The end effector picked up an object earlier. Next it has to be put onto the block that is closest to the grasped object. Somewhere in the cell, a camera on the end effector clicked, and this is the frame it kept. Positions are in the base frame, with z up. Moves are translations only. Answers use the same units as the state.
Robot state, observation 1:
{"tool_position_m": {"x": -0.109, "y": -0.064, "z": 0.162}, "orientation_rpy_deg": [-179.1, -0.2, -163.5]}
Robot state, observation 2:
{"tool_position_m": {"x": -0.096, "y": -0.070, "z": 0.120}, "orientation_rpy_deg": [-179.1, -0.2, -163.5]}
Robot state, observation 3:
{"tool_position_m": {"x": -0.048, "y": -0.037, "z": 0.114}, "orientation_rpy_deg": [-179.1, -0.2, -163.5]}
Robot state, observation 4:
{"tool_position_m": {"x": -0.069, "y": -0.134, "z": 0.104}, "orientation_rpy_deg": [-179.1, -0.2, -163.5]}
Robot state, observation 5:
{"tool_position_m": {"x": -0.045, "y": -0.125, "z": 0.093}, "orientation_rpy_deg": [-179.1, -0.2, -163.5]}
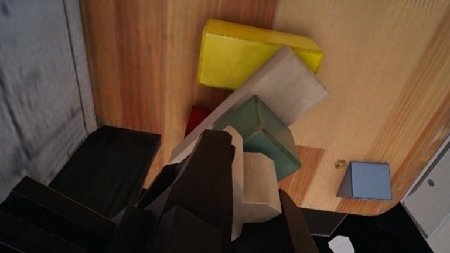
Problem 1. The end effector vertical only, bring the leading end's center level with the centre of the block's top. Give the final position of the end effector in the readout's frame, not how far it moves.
{"x": -0.045, "y": -0.125, "z": 0.086}
